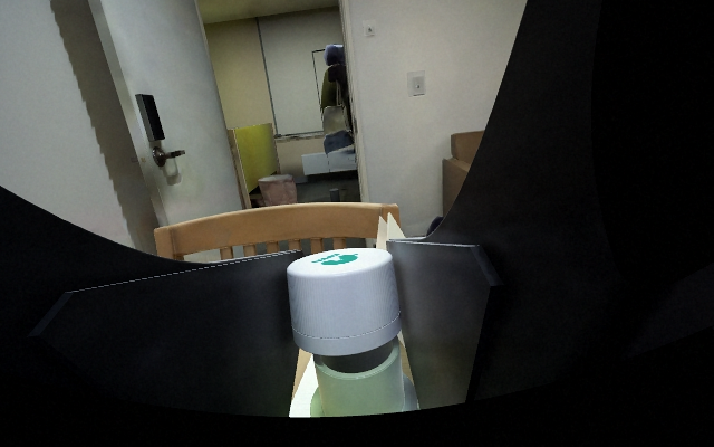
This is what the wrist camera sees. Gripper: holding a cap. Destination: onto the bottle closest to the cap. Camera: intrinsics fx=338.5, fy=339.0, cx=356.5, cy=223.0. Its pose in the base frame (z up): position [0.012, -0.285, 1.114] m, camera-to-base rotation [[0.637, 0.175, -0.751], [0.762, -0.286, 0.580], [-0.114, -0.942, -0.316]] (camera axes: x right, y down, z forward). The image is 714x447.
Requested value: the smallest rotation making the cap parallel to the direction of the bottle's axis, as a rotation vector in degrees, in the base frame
[7, 9, 0]
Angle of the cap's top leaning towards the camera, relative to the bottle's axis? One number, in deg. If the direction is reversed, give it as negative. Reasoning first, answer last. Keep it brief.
Bottom at (348, 328)
20 mm back along its center line: (339, 260)
If it were straight, that would be at (339, 265)
The difference has a component of 5.9 px away from the camera
At about 1.53 px/mm, that's 5.9 / 1.53 = 3.9 mm
Its top leans asin(3.9 / 20) = 11° that way, so its bottom points towards the camera
So: -11
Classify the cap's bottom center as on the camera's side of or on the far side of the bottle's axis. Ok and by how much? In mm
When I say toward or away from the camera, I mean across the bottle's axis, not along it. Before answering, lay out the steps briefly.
Bottom at (348, 328), bottle at (356, 345)
Gap along the axis ≈ 5.1 mm
Pushed straight on, it lands at (350, 343)
Its miss has a component of 3.4 px away from the camera
Scale that way ≈ 2.24 px/mm
Offset = 3.4 / 2.24 = 1.5 mm
So: 1.5 mm to the far side
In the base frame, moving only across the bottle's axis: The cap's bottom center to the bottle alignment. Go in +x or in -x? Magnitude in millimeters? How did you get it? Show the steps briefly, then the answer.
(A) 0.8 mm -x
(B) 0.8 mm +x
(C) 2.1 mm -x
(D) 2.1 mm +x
Move right ≈ 1.6 mm, along [0.56, 0.83, 0.00]
Move away from the camera ≈ -1.5 mm, along [-0.83, 0.56, 0.00]
x: 1.6 × 0.56 + -1.5 × -0.83 = 2.1 mm
So: D
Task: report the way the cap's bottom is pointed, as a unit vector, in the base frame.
[0.15, -0.12, -0.98]
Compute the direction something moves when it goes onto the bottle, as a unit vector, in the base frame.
[0.00, 0.00, -1.00]
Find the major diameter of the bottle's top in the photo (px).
89
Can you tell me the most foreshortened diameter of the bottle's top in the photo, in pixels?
58
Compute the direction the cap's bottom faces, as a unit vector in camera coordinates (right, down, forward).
[0.12, 0.99, 0.12]
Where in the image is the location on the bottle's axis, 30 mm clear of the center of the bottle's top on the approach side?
(342, 250)
